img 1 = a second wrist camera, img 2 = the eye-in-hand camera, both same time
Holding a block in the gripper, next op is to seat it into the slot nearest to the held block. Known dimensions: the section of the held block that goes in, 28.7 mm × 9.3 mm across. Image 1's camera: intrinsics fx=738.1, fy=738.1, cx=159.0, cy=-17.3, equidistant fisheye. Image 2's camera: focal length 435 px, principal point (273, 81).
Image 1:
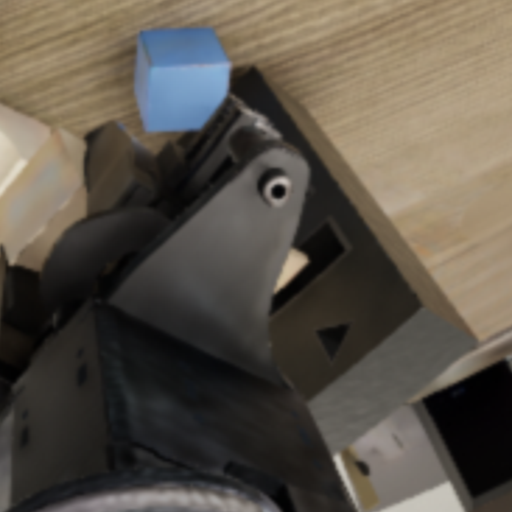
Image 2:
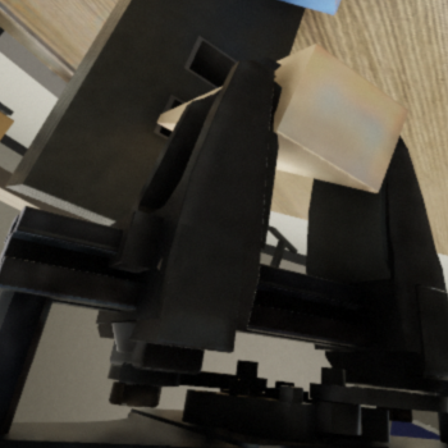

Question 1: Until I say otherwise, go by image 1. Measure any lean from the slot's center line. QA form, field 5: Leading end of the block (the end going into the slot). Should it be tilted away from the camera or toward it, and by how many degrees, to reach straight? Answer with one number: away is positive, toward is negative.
-5.0°
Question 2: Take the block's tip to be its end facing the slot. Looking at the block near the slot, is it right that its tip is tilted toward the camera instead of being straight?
No
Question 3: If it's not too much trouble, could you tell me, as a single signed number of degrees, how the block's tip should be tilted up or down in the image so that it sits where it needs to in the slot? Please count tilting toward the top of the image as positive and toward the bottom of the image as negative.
-6.9°
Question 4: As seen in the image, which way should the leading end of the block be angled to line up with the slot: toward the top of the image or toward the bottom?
bottom
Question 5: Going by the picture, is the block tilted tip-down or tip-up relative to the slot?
tip-up
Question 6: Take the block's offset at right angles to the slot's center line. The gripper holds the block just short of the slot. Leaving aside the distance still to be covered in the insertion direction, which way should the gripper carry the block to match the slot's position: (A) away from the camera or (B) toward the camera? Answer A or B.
A
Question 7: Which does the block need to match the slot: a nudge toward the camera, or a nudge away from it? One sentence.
It needs a nudge away from the camera.
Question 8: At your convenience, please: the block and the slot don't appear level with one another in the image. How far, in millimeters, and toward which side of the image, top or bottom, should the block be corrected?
Toward the top, 7.8 mm
